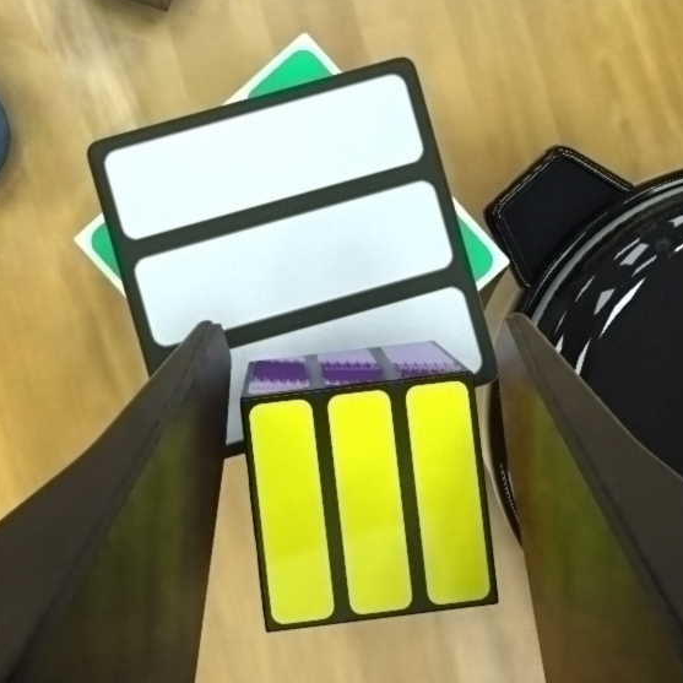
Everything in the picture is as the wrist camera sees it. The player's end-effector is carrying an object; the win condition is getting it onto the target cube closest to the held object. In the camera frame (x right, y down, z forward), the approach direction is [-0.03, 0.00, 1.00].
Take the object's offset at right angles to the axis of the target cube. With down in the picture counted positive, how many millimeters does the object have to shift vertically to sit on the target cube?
-26.9 mm
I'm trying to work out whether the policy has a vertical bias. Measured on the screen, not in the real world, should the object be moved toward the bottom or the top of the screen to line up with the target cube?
Top
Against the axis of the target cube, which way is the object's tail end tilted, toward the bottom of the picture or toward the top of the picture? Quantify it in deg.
0.5° up
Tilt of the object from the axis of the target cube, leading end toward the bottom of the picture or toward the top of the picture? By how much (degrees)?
0.5° down
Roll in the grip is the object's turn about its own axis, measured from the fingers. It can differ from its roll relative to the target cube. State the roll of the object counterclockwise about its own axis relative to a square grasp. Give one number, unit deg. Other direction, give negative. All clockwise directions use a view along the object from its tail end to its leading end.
4.8
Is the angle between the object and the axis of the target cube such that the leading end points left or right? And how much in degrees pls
0.0°
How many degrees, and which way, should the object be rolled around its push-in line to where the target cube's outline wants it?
9.2° counterclockwise.
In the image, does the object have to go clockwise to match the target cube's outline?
No.
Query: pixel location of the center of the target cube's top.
(294, 263)
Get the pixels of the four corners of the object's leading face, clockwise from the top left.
(247, 360), (435, 338), (456, 526), (268, 549)
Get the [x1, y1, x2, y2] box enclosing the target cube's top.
[82, 53, 503, 474]
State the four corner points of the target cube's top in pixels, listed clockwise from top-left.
(82, 144), (412, 53), (503, 380), (175, 474)
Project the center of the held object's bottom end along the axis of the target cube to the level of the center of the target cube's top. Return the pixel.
(348, 430)
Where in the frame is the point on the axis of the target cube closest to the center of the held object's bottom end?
(295, 266)
